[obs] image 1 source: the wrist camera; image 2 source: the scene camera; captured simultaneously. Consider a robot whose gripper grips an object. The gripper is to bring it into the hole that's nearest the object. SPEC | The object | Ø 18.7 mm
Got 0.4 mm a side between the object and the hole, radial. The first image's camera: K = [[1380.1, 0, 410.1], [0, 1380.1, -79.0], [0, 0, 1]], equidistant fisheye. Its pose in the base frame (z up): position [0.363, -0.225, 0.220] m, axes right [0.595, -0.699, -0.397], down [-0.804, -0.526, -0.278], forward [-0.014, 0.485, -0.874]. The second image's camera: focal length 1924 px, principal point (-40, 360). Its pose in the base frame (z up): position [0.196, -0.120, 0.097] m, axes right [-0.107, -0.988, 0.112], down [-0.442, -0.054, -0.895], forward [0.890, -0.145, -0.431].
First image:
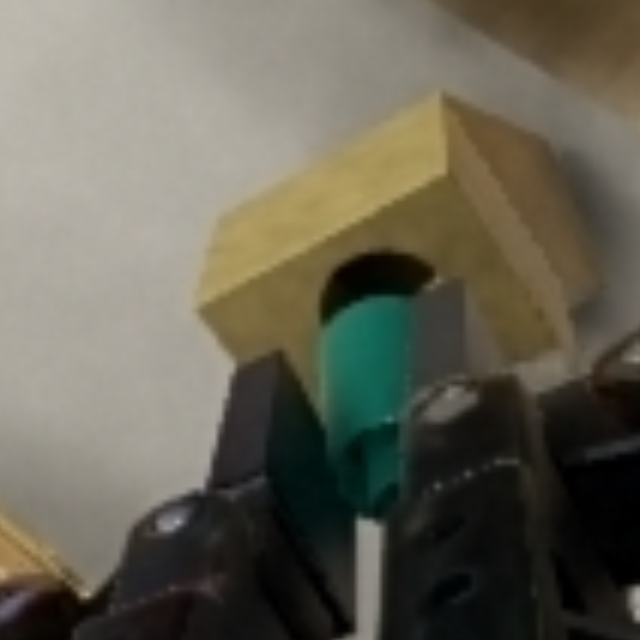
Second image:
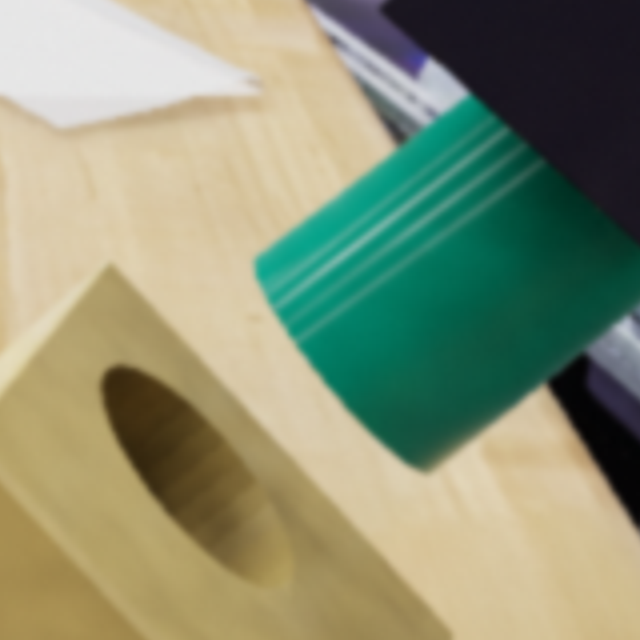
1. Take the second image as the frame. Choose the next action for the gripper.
Tilt the object's tail end 4 degrees toward the viewer, pivoting on its leading end. Then slide it straight in.
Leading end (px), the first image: (385, 355)
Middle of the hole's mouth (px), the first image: (385, 309)
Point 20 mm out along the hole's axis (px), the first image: (384, 377)
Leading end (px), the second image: (343, 364)
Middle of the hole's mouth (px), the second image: (198, 474)
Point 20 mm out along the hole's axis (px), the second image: (419, 294)
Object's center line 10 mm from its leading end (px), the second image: (461, 271)
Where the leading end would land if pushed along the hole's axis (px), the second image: (202, 479)
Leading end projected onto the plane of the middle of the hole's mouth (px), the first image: (385, 312)
